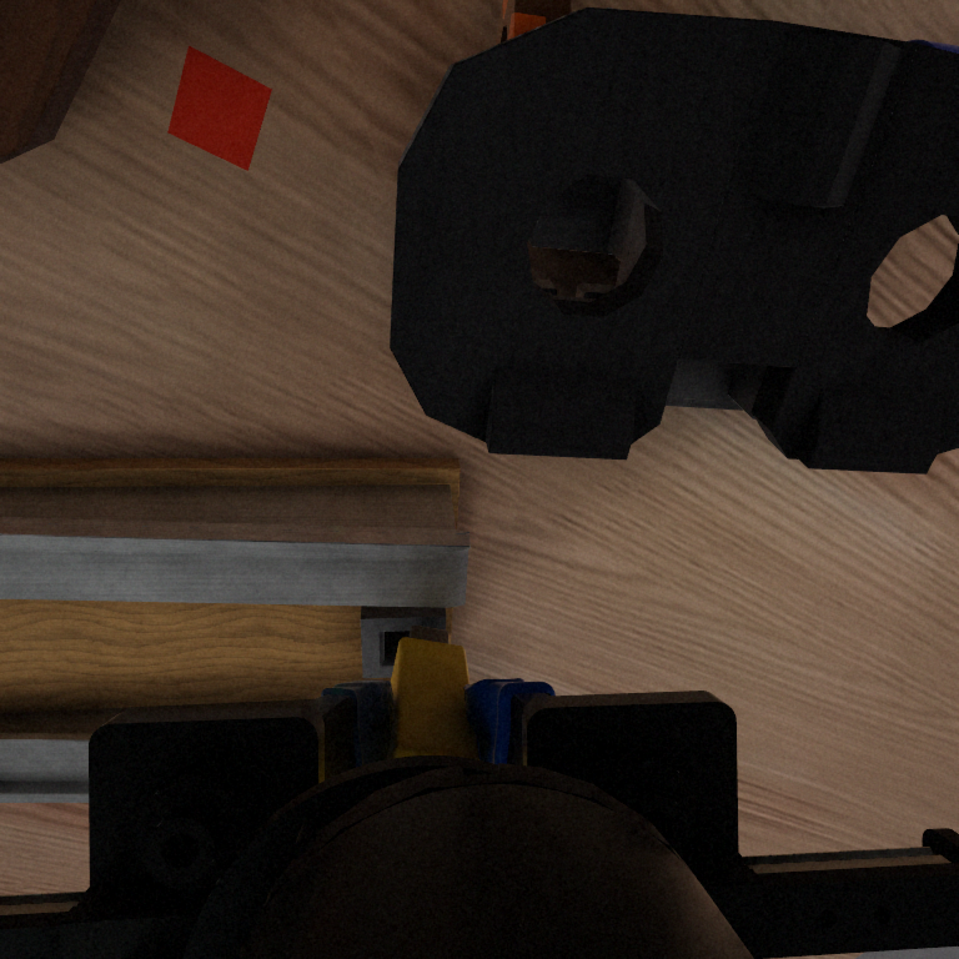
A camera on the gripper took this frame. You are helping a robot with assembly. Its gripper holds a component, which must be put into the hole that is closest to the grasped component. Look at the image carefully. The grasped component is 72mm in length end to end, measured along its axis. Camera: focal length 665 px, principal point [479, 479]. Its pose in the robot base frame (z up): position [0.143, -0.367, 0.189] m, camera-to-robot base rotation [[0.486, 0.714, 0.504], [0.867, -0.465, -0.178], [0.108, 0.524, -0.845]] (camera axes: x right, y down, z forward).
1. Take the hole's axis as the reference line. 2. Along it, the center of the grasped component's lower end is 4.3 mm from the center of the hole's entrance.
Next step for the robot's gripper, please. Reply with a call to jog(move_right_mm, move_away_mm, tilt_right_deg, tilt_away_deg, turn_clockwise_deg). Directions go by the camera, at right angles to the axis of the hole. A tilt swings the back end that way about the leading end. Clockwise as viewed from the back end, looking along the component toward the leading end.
jog(-7.5, 7.4, 1, 18, -11)
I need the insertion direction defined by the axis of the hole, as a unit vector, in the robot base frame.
[0.00, 0.00, -1.00]
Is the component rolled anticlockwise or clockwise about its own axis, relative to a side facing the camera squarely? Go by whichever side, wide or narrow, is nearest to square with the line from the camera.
clockwise
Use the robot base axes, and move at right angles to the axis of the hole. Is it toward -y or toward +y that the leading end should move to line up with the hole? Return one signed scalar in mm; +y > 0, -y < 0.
-10.2
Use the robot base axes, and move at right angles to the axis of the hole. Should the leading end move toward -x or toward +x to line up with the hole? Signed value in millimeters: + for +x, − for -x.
2.5
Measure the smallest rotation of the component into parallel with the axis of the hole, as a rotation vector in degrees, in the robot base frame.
[8, 16, 0]
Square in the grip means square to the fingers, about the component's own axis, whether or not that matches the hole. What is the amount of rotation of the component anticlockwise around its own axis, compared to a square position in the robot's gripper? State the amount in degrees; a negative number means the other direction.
-12
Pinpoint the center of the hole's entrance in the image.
[403, 648]
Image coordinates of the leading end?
[425, 640]
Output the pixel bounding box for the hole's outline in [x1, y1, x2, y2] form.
[380, 631, 426, 665]
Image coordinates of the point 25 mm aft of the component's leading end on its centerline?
[427, 680]
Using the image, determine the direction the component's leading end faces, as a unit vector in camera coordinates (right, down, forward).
[-0.09, -0.23, 0.97]
